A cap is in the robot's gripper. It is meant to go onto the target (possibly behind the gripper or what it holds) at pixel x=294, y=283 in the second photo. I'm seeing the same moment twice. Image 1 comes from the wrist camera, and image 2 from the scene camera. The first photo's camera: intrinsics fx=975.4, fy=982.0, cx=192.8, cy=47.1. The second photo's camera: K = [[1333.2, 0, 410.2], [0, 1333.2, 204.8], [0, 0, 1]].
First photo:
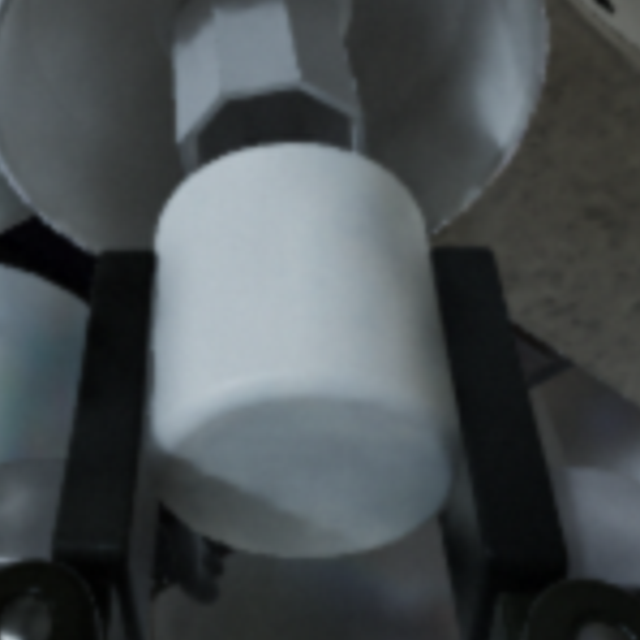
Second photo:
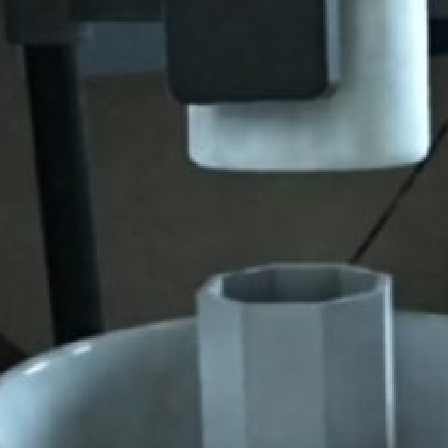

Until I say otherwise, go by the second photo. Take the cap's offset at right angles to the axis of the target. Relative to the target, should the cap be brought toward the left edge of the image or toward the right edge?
It should be brought toward the left edge.
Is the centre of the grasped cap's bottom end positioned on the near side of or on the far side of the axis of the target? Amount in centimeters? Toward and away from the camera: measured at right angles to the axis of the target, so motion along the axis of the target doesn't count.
0.09 cm to the near side
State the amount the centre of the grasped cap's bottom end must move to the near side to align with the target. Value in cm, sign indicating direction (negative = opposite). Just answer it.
-0.09
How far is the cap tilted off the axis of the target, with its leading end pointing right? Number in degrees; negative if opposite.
-1
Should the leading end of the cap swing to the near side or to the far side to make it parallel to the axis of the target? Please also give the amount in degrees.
4° to the far side
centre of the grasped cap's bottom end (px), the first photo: (288, 233)
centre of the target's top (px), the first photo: (274, 157)
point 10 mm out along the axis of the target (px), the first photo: (281, 206)
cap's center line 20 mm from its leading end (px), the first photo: (296, 365)
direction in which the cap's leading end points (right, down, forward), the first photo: [0.04, -0.59, 0.80]
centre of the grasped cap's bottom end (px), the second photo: (309, 163)
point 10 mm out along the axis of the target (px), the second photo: (292, 216)
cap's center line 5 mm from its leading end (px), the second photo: (309, 128)
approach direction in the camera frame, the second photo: [0.02, 0.99, 0.17]
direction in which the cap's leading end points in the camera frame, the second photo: [0.01, 1.00, 0.09]
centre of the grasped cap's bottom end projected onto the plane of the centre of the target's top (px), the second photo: (313, 284)
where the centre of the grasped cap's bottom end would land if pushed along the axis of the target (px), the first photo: (274, 142)
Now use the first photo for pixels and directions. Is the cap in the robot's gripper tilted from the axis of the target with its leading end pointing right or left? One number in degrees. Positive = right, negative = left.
4
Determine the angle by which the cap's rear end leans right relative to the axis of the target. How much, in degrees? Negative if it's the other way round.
-4
